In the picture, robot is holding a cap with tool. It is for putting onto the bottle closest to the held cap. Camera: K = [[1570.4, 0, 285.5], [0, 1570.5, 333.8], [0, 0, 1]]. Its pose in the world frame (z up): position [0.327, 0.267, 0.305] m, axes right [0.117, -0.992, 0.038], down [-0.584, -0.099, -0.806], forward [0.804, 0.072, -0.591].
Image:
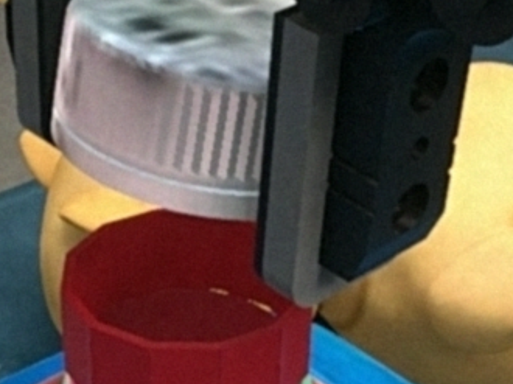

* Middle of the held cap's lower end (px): (208, 145)
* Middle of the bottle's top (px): (188, 274)
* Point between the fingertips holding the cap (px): (209, 154)
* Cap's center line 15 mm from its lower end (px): (226, 34)
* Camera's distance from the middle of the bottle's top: 21.0 cm
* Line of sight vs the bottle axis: 56°
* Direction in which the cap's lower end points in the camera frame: [-0.17, 0.84, 0.51]
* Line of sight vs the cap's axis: 66°
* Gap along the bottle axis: 18.4 mm
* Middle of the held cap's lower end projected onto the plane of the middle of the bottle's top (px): (207, 264)

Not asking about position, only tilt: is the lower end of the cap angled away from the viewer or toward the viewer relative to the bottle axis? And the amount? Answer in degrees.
Toward, 5°

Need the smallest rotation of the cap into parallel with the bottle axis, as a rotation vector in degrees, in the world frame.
[-7, -6, 0]

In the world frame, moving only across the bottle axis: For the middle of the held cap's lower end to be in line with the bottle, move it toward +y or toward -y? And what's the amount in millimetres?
+y, 2.2 mm

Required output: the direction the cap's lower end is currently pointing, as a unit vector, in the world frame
[-0.10, 0.12, -0.99]

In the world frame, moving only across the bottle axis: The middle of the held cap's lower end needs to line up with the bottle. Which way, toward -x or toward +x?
-x

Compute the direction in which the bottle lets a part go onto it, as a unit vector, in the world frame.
[0.00, 0.00, -1.00]

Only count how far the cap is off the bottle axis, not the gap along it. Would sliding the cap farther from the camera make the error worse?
Yes

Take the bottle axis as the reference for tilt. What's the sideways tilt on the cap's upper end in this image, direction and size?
Right, 8°

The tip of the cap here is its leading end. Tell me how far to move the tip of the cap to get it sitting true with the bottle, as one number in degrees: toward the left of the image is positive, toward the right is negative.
-8°
